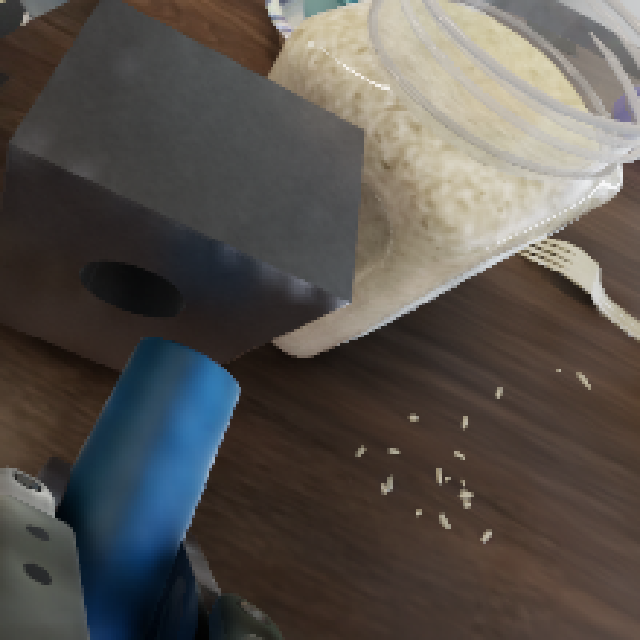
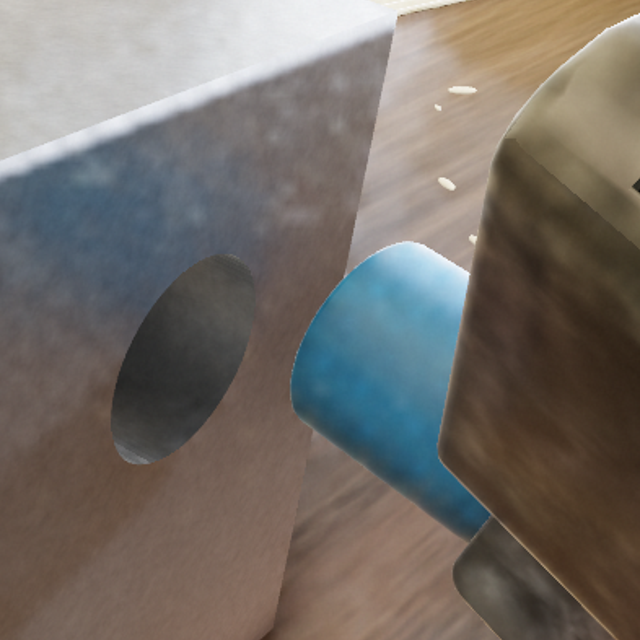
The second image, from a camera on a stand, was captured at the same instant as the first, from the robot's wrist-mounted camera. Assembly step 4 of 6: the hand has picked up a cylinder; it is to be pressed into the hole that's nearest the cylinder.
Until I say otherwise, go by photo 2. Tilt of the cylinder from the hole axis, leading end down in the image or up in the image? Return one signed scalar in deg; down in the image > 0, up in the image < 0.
-8

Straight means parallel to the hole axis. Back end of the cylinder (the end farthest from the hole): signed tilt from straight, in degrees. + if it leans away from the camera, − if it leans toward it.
-5°

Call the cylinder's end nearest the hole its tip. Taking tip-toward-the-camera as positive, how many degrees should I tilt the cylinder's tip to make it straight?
5 degrees

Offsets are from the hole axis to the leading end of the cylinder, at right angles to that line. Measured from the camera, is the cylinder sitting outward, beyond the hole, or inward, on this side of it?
Outward

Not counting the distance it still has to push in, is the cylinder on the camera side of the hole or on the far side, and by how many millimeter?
On the far side, 15.9 mm.

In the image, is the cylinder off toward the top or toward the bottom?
Top
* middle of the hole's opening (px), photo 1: x=131, y=291
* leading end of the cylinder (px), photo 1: x=188, y=366
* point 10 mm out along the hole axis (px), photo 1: x=120, y=322
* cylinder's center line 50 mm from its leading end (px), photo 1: x=95, y=567
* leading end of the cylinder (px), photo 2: x=361, y=333
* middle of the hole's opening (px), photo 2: x=186, y=361
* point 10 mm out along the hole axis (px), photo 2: x=244, y=391
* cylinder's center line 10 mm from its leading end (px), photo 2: x=413, y=369
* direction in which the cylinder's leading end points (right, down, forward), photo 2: [-0.68, -0.52, 0.52]
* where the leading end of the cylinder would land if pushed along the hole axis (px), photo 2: x=276, y=292
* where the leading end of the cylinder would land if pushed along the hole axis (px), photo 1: x=201, y=317

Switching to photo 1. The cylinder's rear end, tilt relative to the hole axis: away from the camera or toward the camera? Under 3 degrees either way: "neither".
neither
